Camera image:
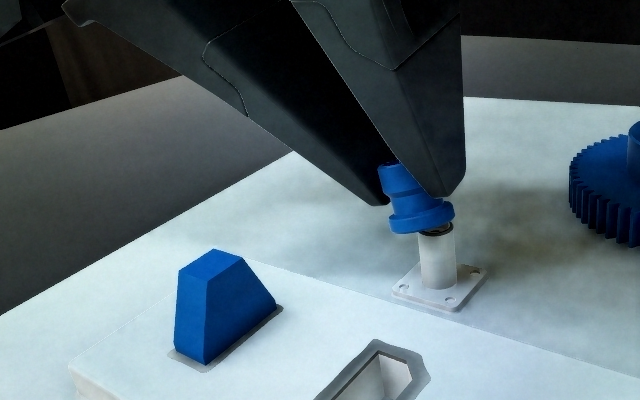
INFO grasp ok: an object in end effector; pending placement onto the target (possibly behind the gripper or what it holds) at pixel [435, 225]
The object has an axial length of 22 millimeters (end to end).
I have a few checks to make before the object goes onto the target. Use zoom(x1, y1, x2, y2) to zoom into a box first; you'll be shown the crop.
zoom(390, 150, 500, 260)
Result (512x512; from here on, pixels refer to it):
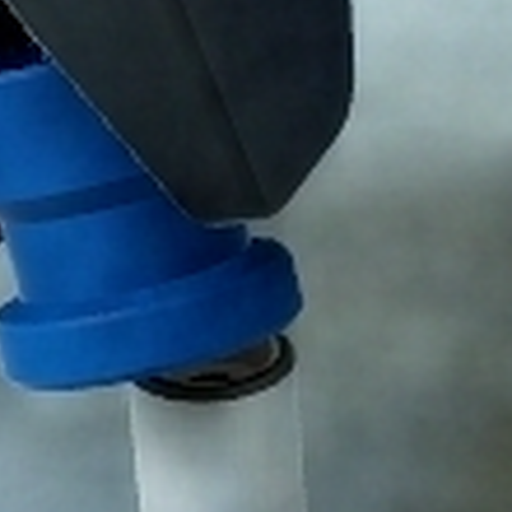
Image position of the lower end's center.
[154, 346]
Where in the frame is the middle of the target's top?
[209, 351]
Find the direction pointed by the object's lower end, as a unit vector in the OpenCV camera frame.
[0.26, 0.96, 0.11]
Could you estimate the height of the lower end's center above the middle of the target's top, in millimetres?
2.8 mm
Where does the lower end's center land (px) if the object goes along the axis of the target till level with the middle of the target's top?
[158, 396]
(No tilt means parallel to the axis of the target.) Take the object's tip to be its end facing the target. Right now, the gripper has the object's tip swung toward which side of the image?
Right
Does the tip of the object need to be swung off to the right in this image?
No.
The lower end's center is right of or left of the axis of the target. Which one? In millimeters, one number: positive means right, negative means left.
-2.6
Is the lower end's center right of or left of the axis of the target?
Left
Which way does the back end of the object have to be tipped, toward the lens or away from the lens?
Toward the lens
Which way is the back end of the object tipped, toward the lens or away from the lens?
Away from the lens
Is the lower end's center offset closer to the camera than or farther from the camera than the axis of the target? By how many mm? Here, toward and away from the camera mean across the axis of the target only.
Closer, 4.2 mm
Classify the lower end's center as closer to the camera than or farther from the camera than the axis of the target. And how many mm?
Closer, 4.2 mm
